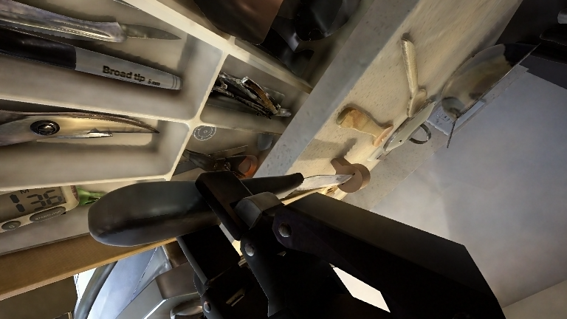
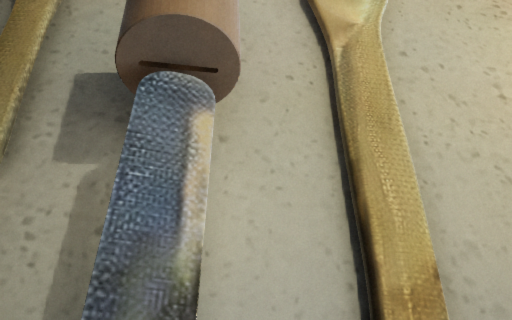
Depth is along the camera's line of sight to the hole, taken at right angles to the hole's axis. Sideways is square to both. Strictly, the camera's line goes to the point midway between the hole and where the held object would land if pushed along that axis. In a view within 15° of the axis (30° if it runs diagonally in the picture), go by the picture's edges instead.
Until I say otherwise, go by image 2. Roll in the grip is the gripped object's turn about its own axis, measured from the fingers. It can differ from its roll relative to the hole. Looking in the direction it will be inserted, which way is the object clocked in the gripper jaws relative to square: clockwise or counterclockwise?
Clockwise

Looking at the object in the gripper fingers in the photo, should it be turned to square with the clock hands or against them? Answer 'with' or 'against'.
against

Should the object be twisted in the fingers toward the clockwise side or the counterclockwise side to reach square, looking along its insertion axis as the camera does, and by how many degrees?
the counterclockwise side, 13 degrees

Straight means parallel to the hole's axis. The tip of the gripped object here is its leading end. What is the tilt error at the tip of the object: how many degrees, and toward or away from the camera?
3° toward the camera

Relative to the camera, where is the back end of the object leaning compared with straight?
Away from the camera

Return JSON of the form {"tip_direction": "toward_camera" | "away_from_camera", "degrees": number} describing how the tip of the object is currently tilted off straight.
{"tip_direction": "toward_camera", "degrees": 3}

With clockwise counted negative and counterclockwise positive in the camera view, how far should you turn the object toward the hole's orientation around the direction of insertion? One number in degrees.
+5°
